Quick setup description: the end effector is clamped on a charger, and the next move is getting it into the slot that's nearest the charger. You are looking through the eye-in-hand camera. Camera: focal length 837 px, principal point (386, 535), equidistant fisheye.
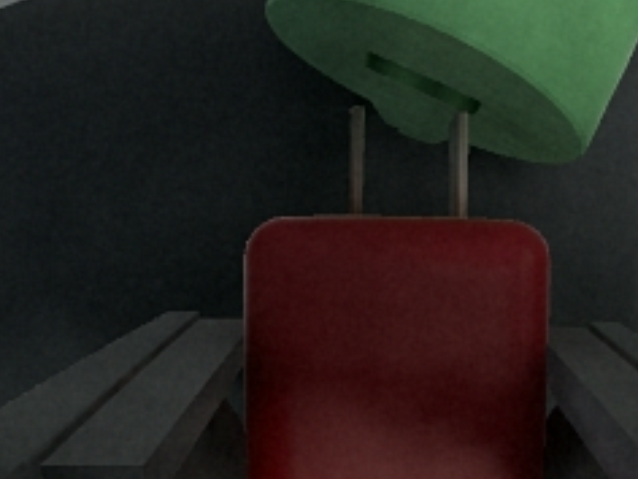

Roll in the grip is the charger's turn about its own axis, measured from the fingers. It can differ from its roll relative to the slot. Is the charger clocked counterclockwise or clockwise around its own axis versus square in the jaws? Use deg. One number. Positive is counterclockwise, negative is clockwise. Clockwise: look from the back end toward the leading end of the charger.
-3
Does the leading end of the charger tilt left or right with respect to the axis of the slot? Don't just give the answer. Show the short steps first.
Leading end at (408, 111)
30 mm back along its center line: (406, 348)
If it were straight, that would be at (305, 326)
The difference has a component of 100.3 px right
At about 8.07 px/mm, that's 100.3 / 8.07 = 12.4 mm
Its back end leans asin(12.4 / 30) = 24° that way, so its leading end points left
Final answer: left
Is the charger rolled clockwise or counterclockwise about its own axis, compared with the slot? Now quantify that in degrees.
1° clockwise
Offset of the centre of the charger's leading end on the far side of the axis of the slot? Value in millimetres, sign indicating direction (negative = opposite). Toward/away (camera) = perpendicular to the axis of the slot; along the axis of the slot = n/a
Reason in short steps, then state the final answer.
Leading end at (408, 111), slot at (422, 83)
Gap along the axis ≈ 4.8 mm
Pushed straight in, it lands at (424, 79)
Its miss has a component of 5.1 px to the near side
Scale that way ≈ 2.13 px/mm
Offset = 5.1 / 2.13 = 2.4 mm
Final answer: -2.4
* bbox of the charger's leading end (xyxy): [349, 104, 469, 119]
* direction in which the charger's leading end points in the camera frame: [0.01, -0.97, -0.26]
